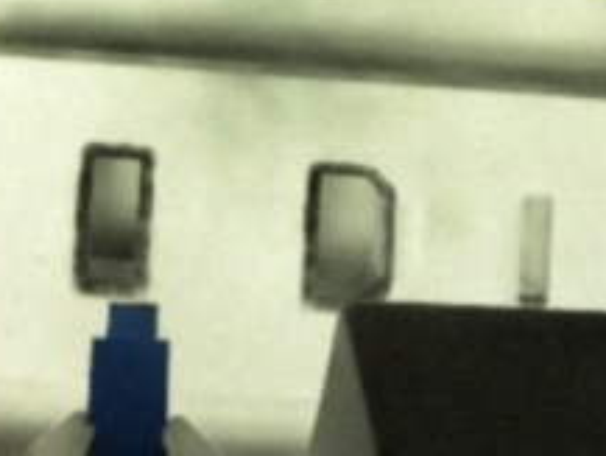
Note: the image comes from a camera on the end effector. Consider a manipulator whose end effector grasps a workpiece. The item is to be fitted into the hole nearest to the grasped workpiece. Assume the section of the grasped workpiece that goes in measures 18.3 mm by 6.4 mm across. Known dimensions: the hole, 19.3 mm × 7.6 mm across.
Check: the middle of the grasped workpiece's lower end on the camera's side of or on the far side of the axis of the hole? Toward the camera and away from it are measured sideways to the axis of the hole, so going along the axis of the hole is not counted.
far side
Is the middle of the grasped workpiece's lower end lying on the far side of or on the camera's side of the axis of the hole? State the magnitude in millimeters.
9.3 mm to the far side
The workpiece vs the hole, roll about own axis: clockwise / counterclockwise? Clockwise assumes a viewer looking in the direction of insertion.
counterclockwise
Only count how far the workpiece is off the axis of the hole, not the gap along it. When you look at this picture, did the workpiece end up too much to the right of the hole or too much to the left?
right
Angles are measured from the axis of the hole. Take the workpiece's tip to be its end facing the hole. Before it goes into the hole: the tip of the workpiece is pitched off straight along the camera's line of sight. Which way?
Toward the lens
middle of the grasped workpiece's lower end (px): (132, 369)
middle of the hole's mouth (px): (113, 220)
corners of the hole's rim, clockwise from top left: (93, 156), (141, 159), (133, 284), (84, 280)
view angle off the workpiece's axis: 31°
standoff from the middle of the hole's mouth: 29.7 mm
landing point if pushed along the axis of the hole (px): (138, 283)
